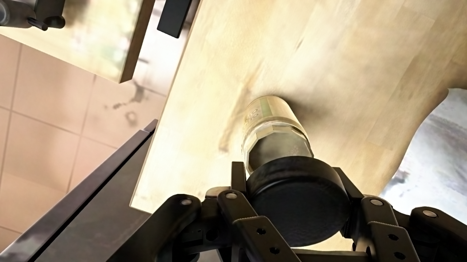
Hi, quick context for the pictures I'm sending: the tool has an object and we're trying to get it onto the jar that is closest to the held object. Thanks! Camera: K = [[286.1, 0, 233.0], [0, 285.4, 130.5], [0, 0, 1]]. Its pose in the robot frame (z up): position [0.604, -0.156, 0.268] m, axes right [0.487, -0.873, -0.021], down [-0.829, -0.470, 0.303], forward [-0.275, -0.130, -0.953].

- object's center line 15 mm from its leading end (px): (296, 216)
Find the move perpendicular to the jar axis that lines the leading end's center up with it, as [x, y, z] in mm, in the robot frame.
[-0.7, 0.9, 0.0]
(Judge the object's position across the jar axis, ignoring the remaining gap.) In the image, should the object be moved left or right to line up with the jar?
Left
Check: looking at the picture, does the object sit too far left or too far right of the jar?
Too far right
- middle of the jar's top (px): (279, 162)
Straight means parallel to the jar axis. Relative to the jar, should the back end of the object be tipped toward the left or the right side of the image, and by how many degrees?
Toward the right side, 5 degrees
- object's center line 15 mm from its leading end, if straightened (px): (297, 209)
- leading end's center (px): (291, 192)
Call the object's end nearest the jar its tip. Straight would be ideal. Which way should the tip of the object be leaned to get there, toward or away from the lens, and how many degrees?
Away from the lens, 14°
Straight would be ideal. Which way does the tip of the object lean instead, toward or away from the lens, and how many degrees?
Toward the lens, 14°
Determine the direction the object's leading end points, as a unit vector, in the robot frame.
[0.22, 0.12, -0.97]
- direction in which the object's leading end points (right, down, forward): [0.02, -0.54, 0.84]
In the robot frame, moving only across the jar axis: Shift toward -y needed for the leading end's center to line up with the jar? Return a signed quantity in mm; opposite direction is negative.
-1
